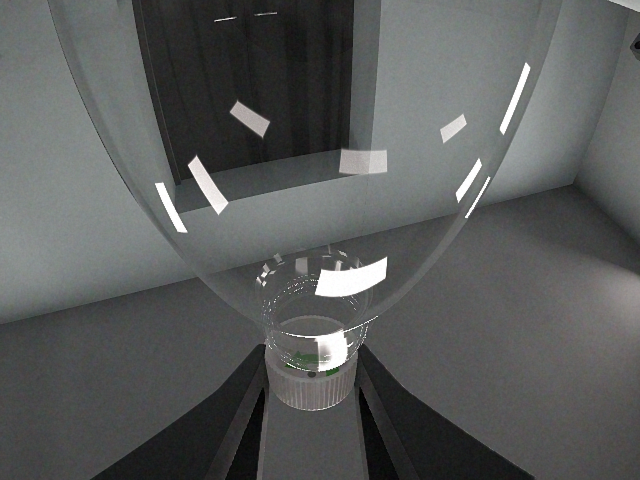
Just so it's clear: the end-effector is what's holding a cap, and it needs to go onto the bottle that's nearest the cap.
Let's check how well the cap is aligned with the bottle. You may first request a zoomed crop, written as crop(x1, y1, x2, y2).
crop(180, 240, 390, 450)
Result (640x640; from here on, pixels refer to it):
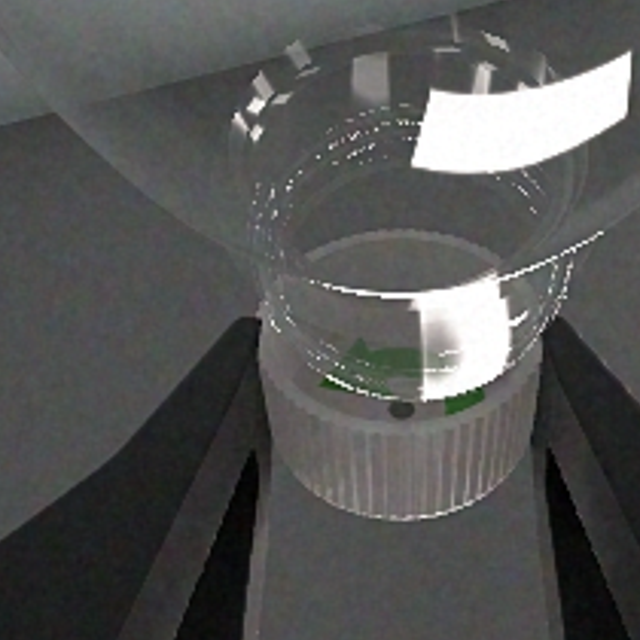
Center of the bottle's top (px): (412, 270)
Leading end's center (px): (399, 322)
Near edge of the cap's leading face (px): (405, 436)
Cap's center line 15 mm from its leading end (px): (401, 408)
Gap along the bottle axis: 0.0139 m
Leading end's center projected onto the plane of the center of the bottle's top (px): (395, 257)
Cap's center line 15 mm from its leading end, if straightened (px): (403, 377)
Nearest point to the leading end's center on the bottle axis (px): (414, 334)
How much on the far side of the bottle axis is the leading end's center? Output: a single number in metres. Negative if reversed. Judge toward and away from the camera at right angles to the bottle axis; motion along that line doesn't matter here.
0.0016
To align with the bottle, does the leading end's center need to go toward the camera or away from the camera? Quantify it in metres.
Toward, 0.0016 m
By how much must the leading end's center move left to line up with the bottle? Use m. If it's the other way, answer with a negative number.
-0.0015
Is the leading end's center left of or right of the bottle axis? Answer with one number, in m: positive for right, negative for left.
-0.0015
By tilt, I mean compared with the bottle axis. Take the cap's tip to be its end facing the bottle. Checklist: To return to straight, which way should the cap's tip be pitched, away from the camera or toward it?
The tip should be pitched 17° toward the camera.
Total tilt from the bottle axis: 17°
